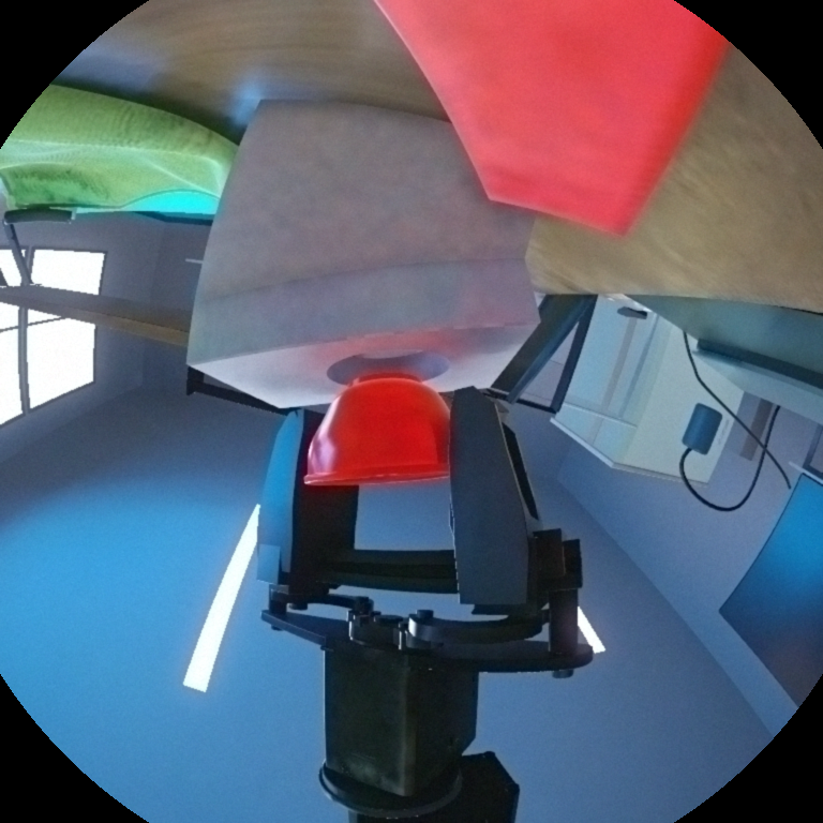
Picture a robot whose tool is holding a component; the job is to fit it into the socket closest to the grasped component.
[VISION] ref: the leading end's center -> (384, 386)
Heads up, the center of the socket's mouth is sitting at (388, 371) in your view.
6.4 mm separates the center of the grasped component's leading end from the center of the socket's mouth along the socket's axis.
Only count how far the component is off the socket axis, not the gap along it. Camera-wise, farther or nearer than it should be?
Nearer
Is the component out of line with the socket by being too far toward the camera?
Yes
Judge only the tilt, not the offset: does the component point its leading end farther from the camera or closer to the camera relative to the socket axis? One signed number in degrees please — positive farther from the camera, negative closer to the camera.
+4
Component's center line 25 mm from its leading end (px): (391, 473)
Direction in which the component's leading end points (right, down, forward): [-0.08, -0.97, 0.24]
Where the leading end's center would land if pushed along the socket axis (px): (383, 365)
